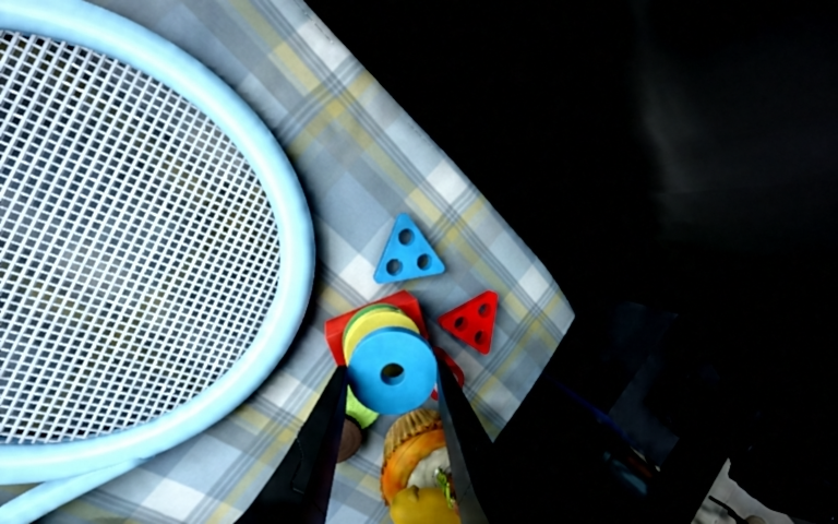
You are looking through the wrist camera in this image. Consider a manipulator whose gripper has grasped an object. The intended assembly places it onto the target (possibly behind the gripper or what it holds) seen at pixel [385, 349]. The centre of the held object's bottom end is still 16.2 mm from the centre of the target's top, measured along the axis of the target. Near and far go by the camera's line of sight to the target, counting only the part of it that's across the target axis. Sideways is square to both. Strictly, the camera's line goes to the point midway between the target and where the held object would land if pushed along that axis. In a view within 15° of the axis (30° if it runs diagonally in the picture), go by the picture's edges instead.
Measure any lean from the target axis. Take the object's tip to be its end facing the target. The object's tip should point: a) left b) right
a
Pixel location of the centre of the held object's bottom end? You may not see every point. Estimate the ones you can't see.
(393, 366)
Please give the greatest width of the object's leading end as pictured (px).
86 px
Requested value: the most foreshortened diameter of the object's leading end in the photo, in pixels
79 px
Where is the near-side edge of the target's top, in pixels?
(369, 316)
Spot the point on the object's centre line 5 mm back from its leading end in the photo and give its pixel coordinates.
(392, 371)
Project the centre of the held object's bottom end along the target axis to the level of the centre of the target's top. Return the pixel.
(386, 352)
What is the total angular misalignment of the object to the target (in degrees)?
14 degrees
